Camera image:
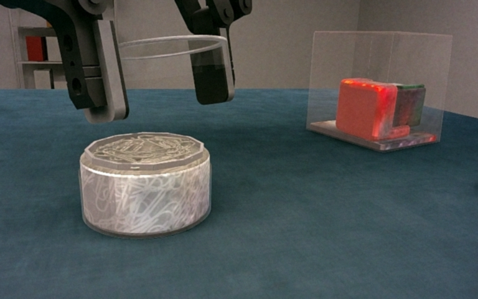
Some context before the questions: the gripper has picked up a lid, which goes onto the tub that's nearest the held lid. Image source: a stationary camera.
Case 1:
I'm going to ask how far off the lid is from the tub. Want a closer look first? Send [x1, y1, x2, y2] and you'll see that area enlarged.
[60, 0, 330, 270]
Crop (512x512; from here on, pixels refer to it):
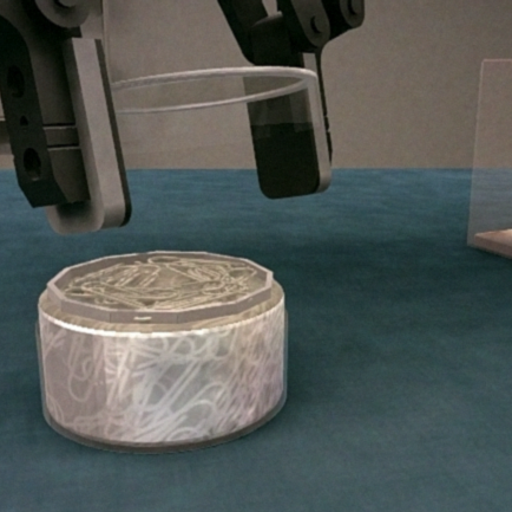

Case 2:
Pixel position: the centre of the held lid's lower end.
[200, 140]

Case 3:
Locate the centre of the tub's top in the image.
[165, 277]

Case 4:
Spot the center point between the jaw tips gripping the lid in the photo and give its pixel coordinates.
[207, 201]

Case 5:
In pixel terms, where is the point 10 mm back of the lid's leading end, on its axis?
[193, 98]

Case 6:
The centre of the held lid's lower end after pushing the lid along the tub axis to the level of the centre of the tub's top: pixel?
[202, 270]

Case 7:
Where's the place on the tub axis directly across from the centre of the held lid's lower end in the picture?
[160, 141]

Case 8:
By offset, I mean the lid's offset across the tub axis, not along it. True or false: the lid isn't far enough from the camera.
False

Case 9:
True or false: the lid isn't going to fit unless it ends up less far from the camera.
True

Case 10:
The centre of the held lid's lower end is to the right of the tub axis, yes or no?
Yes

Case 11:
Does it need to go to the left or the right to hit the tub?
left

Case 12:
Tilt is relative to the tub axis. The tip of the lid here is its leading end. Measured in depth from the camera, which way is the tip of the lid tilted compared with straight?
Toward the camera

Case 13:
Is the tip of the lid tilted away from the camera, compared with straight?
No
